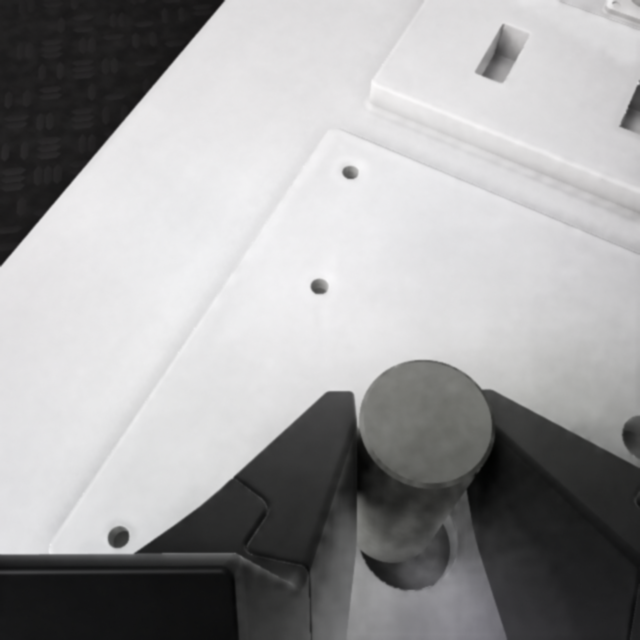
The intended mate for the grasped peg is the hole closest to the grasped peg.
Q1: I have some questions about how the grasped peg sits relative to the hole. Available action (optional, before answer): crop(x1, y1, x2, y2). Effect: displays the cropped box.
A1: crop(270, 360, 550, 640)
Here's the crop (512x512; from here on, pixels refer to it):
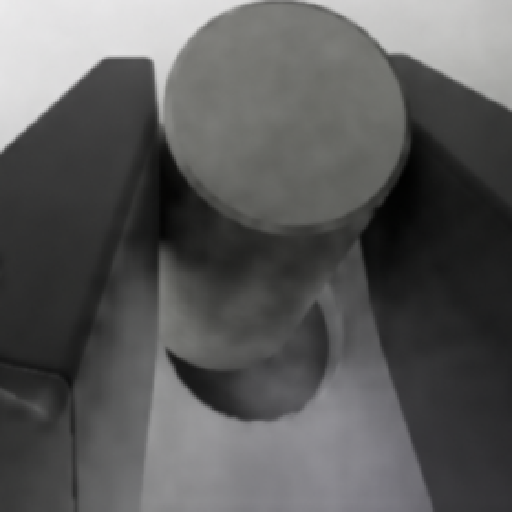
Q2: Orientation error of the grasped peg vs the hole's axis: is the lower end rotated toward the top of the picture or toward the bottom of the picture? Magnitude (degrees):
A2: down, 0.9 degrees
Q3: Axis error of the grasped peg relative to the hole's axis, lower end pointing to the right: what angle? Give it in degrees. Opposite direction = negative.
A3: 1.0
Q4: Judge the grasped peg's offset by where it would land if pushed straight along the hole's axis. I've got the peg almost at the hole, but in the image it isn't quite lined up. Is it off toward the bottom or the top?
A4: top
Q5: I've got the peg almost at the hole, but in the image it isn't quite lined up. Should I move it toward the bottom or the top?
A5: bottom
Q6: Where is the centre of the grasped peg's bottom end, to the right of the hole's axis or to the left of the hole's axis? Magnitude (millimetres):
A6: left, 3 mm
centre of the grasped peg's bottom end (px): (220, 285)
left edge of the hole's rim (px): (163, 325)
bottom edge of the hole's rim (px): (258, 421)
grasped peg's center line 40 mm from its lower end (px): (270, 156)
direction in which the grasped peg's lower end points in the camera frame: [0.00, 0.46, 0.89]
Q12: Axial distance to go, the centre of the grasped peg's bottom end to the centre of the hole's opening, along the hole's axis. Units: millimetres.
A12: Can't tell exactly when looking along the axis: about 0 to 13 mm. A look from the side would settle it.
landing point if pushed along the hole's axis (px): (219, 287)
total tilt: 1.3 degrees
